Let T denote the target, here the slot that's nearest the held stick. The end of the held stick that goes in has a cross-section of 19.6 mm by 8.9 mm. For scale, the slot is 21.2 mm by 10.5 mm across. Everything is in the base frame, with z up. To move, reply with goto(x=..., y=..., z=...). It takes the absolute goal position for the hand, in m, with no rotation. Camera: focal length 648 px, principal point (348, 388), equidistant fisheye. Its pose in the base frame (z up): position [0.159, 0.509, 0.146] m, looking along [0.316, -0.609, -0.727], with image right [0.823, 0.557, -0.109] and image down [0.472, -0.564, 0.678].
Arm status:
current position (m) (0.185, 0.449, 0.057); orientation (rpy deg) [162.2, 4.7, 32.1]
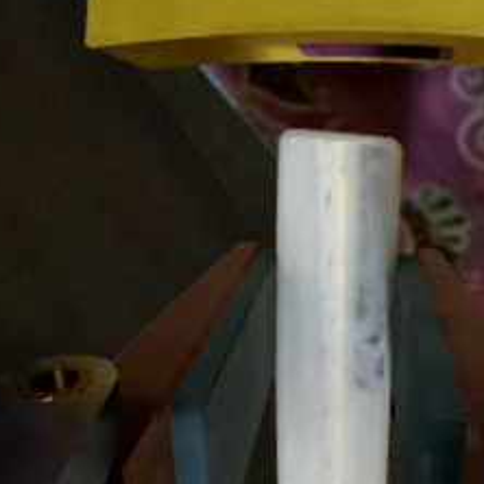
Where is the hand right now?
(0.185, 0.449, 0.057)
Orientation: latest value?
[162.2, 4.7, 32.1]
